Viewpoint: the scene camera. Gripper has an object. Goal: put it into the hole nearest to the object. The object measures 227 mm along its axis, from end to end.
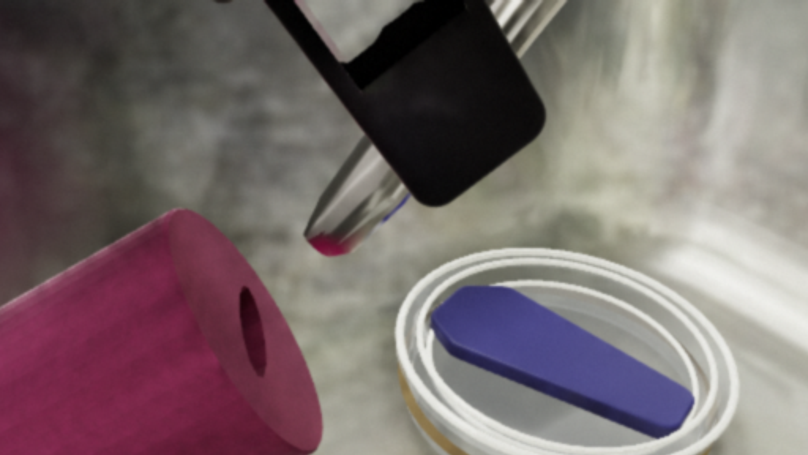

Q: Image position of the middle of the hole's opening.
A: (252, 328)
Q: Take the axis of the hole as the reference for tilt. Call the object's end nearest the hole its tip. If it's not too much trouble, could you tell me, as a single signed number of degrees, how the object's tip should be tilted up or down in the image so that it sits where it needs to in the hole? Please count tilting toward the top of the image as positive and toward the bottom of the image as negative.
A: +19°
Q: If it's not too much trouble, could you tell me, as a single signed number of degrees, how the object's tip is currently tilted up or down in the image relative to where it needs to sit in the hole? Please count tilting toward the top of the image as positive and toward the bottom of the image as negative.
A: -19°
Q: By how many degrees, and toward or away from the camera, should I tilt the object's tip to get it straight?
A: 10 degrees, toward the camera.
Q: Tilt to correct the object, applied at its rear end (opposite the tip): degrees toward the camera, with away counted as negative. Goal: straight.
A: -10°
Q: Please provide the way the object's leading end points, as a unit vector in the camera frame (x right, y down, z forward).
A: [-0.66, 0.69, 0.29]
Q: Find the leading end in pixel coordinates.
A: (318, 244)
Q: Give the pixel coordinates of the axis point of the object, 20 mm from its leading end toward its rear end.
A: (398, 150)
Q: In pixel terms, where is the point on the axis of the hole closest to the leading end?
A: (338, 281)
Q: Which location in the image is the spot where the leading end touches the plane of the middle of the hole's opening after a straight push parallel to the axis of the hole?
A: (231, 292)
